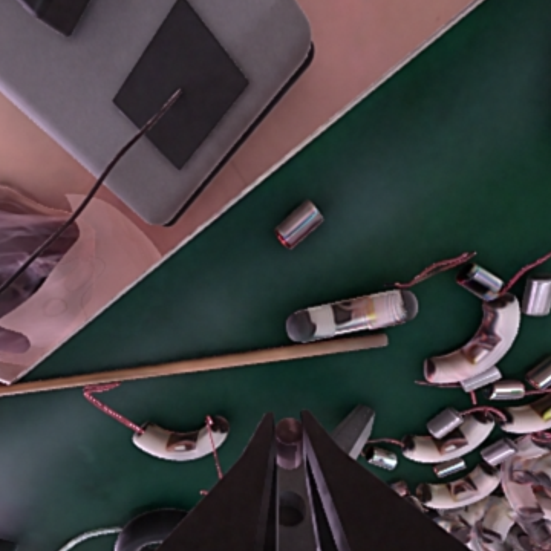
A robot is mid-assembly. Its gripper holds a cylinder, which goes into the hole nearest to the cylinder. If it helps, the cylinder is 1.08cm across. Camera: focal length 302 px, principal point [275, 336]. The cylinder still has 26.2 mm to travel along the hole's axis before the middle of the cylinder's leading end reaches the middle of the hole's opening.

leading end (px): [288, 456]
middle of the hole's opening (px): [288, 507]
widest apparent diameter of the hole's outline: 37 px
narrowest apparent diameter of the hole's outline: 35 px
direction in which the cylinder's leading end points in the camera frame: [0.00, 0.77, 0.64]
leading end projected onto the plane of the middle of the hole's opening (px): [287, 496]
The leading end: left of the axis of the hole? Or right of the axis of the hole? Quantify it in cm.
0.06 cm left
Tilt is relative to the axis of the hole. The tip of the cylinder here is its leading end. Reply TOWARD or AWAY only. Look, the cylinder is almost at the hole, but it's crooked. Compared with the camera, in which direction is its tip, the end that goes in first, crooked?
AWAY
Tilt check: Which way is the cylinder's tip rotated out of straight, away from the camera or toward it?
The tip is rotated 10° away from the camera.
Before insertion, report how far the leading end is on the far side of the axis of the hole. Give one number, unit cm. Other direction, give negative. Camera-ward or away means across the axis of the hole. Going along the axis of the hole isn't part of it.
+0.51
